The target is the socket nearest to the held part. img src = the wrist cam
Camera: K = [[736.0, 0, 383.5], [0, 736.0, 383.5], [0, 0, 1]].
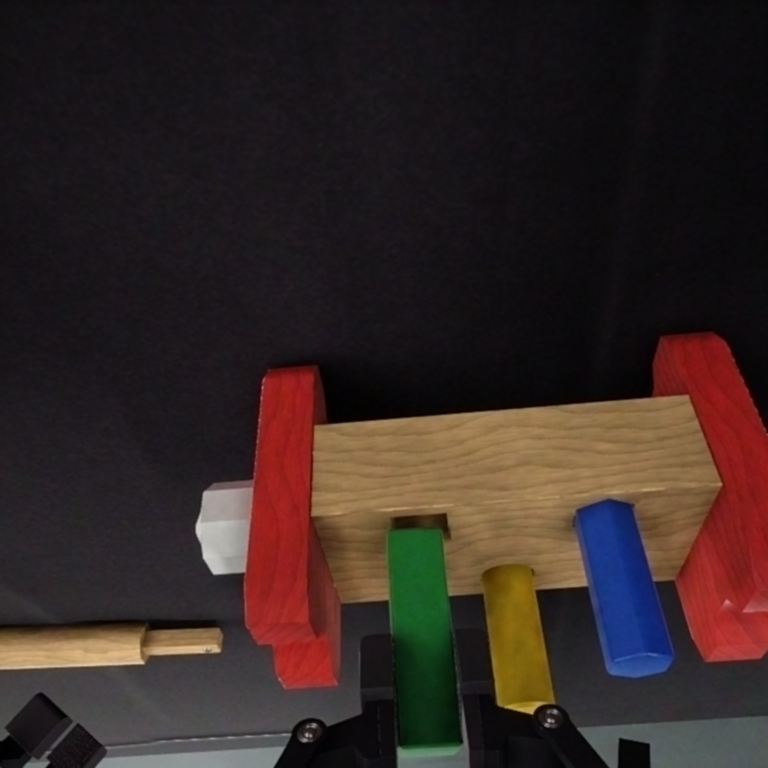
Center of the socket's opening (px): (421, 529)
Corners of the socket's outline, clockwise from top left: (390, 517), (448, 513), (450, 540), (395, 544)
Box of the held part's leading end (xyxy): [386, 525, 442, 548]
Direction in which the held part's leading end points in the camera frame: [-0.05, -0.83, 0.55]
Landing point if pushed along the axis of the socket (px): (413, 533)
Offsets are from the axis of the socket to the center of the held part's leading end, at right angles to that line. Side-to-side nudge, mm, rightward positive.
2.4 mm
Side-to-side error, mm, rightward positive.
-2.4 mm
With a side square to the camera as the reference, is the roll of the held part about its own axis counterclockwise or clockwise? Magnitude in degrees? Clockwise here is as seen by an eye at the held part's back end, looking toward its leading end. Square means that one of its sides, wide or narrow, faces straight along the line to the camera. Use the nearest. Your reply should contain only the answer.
Clockwise, 3.9°
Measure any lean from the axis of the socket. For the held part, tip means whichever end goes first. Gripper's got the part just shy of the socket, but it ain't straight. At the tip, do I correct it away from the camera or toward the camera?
Away
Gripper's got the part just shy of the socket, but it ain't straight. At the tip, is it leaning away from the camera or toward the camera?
Toward
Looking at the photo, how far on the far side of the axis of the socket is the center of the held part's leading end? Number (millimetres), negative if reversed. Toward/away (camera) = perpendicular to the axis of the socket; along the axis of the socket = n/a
2.2
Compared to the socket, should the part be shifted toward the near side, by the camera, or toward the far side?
Toward the near side, 2.2 mm.
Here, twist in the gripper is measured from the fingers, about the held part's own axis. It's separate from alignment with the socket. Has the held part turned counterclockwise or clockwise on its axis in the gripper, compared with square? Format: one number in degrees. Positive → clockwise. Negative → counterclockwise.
2.7
